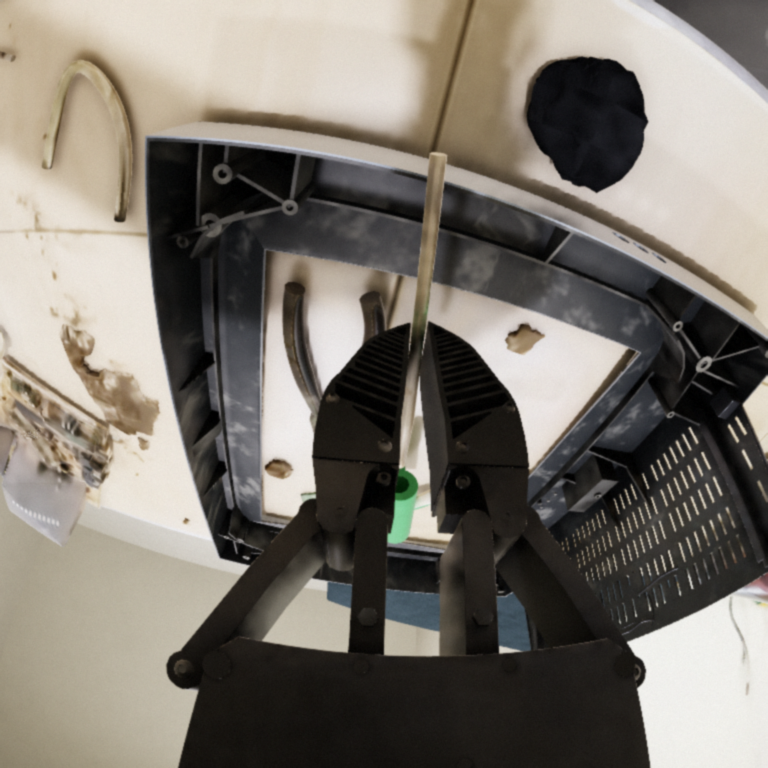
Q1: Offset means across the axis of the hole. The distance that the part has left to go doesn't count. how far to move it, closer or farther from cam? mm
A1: farther, 4.2 mm
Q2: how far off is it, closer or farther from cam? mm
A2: closer, 4.2 mm
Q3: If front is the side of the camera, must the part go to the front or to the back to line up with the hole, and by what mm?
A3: To the back, 4.2 mm.
